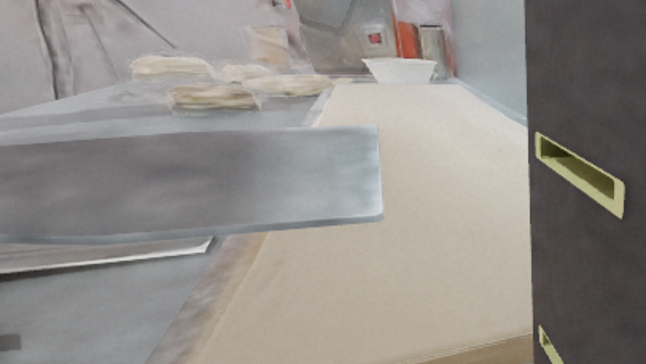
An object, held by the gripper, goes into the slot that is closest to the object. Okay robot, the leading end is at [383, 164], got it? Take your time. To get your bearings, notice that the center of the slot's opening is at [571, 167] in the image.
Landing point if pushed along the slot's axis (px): [570, 152]

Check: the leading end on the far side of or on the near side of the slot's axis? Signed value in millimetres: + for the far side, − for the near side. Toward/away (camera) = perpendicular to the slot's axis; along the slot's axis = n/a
-0.4
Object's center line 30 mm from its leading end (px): [105, 182]

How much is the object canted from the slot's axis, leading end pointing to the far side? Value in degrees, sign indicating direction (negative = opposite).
-1

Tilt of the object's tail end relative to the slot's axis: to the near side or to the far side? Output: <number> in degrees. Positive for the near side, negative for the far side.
-1
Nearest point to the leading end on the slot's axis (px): [386, 182]

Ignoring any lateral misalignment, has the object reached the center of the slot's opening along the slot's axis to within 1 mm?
No

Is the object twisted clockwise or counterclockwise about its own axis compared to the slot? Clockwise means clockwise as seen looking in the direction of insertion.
Clockwise
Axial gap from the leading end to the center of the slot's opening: 30.0 mm
